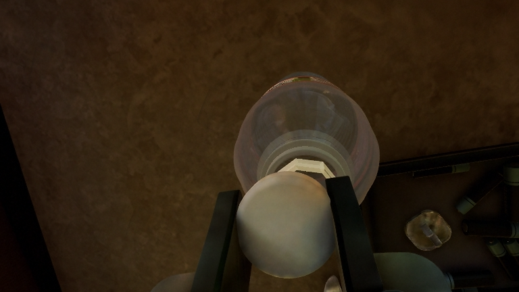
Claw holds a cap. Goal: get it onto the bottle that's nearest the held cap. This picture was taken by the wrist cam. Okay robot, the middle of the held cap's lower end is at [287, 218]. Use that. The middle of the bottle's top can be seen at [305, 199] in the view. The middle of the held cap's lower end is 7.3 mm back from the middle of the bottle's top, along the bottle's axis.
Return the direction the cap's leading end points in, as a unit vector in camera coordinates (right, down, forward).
[0.14, -0.01, 0.99]

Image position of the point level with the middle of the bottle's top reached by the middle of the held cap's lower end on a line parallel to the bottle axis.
[288, 207]

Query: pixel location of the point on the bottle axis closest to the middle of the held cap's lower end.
[305, 210]

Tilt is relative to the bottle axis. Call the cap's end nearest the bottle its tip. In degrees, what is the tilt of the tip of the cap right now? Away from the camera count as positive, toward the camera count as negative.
+15°

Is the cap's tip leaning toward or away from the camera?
It's leaning away from the camera.

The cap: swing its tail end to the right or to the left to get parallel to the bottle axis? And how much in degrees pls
Right, 1°

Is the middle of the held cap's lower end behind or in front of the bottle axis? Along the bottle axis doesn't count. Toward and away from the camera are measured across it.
Behind
